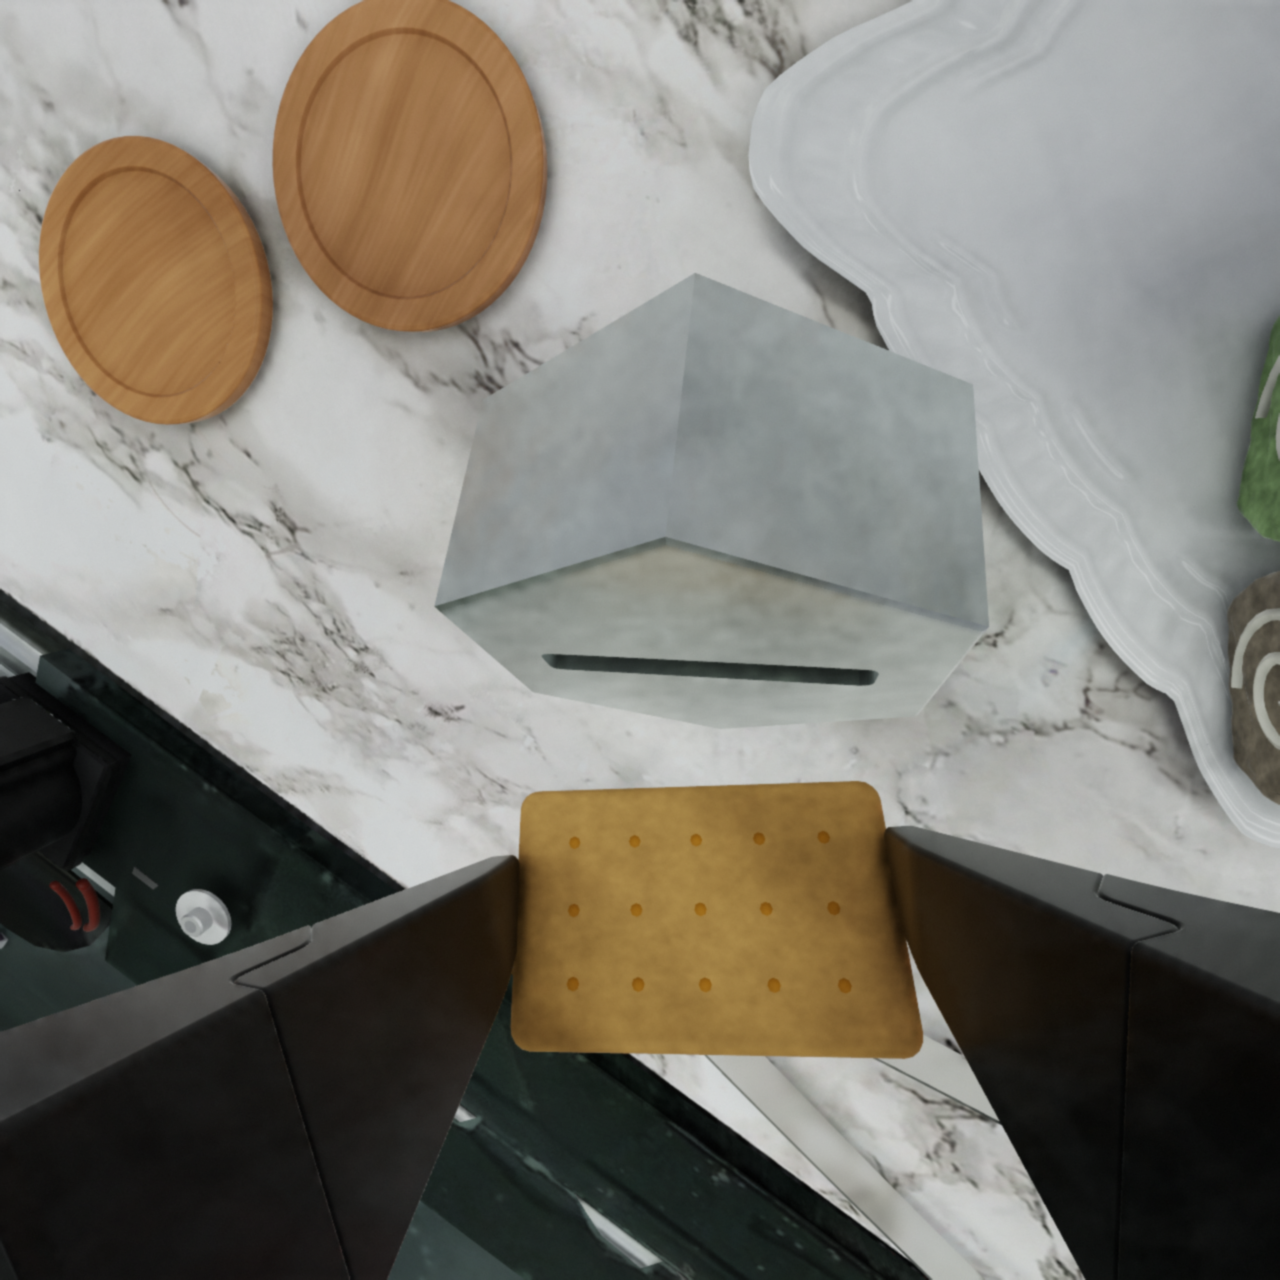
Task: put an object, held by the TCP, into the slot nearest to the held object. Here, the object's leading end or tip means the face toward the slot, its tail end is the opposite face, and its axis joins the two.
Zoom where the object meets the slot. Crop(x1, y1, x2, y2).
crop(410, 520, 1010, 1120)
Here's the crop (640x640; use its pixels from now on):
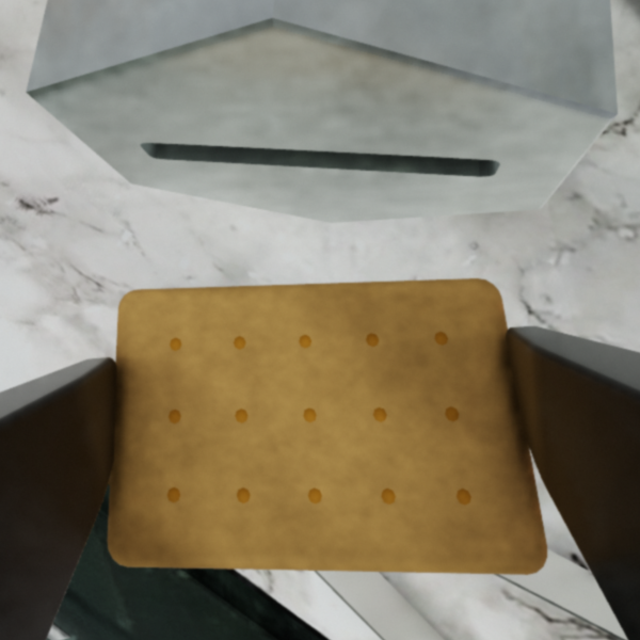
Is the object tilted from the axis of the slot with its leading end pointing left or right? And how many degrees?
6.8 degrees left
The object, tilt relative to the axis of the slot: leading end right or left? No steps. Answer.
left
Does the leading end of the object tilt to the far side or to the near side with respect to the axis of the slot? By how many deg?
4.6 degrees to the far side
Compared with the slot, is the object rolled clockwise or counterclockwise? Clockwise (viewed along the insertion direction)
clockwise
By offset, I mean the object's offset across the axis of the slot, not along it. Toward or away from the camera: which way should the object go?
Away from the camera
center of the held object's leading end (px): (303, 286)
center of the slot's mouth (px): (312, 159)
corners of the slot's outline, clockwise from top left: (136, 141), (502, 160), (493, 177), (152, 158)
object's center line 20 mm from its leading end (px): (308, 426)
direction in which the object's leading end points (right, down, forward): [0.00, -0.91, 0.42]
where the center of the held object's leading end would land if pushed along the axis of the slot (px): (314, 155)
